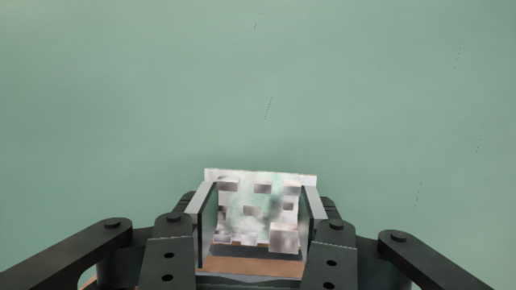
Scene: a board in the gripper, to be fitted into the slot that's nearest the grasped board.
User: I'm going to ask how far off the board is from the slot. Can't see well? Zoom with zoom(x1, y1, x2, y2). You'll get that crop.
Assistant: zoom(150, 70, 370, 290)
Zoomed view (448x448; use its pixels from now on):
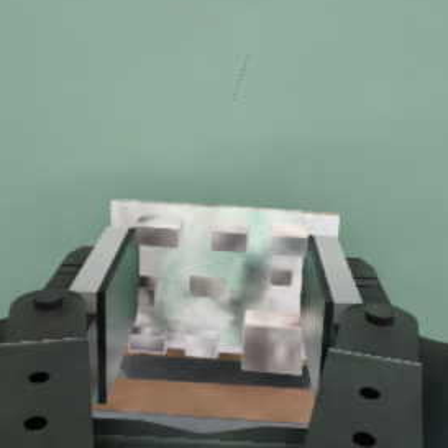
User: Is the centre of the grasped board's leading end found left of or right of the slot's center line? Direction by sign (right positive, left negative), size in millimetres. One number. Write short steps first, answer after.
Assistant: Leading end at [217, 359], slot at [218, 371]
Gap along the axis ≈ 4.3 mm
Pushed straight in, it lands at [217, 376]
Its miss has a component of 0.6 px left
Scale that way ≈ 4.11 px/mm
Offset = 0.6 / 4.11 = 0.1 mm
=> -0.1
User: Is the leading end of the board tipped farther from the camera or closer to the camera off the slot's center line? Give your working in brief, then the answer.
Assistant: Leading end at [217, 359]
30 mm back along its center line: [221, 246]
If it were straight, that would be at [219, 238]
The difference has a component of 6.2 px closer to the camera
At about 1.2 px/mm, that's 6.2 / 1.2 = 5.2 mm
Its tail end leans asin(5.2 / 30) = 10° that way, so its leading end points farther from the camera
=> Farther
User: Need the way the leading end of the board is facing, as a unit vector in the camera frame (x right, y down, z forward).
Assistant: [-0.03, 0.95, 0.32]
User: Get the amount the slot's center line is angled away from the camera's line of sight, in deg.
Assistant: 64
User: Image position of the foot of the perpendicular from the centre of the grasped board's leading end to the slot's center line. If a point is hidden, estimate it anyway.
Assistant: [218, 355]
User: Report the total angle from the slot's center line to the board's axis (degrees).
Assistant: 10
